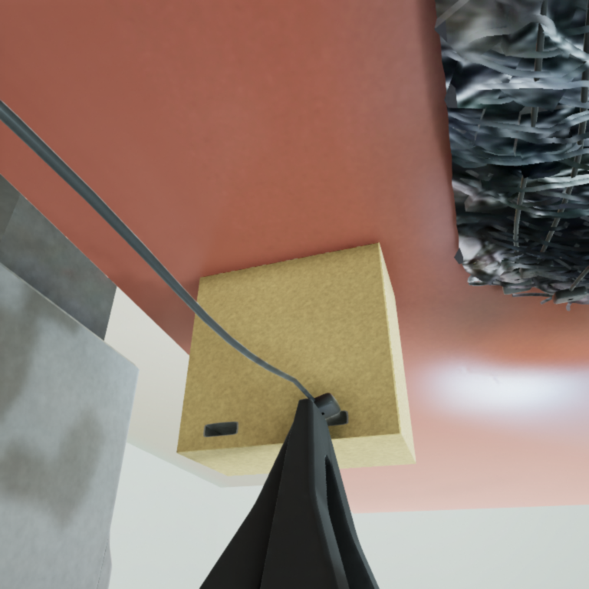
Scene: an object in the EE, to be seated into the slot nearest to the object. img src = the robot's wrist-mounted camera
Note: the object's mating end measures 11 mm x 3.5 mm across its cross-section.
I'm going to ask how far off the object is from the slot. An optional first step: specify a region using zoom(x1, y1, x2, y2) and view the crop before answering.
zoom(280, 350, 380, 450)
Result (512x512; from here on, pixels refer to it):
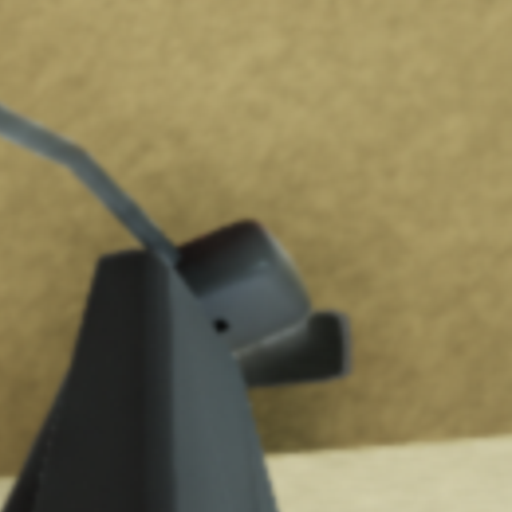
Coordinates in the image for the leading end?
x=229, y=330
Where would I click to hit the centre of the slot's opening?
x=249, y=351
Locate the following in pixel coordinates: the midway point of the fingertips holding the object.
x=172, y=312
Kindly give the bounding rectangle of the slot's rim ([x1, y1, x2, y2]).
[156, 309, 345, 394]
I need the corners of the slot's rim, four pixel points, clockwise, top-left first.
x=156, y=327, x=341, y=309, x=345, y=376, x=157, y=394
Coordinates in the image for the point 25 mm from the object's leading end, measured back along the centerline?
x=93, y=187
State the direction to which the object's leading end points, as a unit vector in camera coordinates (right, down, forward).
[0.33, 0.50, 0.80]
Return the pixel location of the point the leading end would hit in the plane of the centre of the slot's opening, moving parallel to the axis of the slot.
x=247, y=350
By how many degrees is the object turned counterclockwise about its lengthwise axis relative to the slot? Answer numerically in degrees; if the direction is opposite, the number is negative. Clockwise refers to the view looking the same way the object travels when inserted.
+18
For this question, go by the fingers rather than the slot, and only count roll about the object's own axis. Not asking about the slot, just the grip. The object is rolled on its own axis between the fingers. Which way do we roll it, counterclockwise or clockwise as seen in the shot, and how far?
Clockwise, 16°
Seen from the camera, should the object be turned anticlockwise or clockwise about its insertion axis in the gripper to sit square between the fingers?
Clockwise
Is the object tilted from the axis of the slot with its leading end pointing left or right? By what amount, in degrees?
Right, 1 degree
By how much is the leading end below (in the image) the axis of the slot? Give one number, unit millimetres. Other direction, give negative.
-0.1
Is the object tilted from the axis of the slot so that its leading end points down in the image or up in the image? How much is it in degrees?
0 degrees
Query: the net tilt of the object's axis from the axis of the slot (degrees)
1 degree
